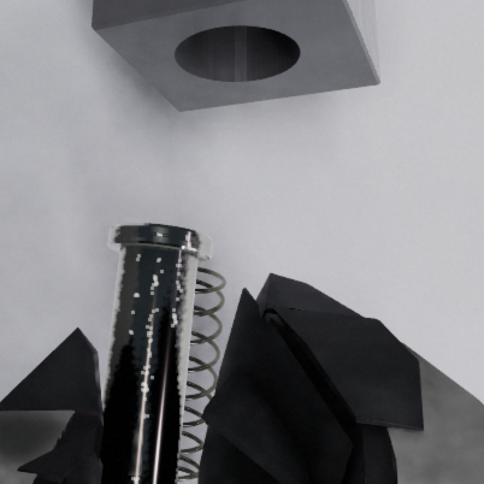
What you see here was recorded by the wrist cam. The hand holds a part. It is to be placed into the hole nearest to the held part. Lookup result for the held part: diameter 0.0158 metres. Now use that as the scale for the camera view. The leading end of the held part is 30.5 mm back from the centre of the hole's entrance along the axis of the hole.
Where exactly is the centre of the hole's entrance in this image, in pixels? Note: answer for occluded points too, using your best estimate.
(236, 55)
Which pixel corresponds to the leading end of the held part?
(161, 233)
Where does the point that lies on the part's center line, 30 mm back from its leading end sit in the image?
(138, 442)
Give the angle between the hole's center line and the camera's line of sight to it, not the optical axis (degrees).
63.3°
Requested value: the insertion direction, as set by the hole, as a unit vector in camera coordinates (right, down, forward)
[0.06, -0.94, 0.35]
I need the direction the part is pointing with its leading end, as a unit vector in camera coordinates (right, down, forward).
[0.13, -0.95, 0.29]
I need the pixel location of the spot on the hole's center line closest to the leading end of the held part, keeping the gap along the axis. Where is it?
(237, 236)
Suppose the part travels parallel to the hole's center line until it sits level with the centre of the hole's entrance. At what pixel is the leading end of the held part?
(167, 54)
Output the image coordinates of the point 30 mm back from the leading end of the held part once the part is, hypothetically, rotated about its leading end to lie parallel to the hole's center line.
(154, 445)
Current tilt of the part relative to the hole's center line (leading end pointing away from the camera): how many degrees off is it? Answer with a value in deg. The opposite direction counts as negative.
-3.0
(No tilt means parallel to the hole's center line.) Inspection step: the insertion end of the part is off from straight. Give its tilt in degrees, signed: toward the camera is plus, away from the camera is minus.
3.0°
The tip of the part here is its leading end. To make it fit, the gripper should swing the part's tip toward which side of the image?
Left
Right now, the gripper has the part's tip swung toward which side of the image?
Right
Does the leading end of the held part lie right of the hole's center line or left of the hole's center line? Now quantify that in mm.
left, 11 mm
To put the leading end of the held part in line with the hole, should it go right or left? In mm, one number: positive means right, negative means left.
+11
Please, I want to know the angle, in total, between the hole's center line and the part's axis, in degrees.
5.3°
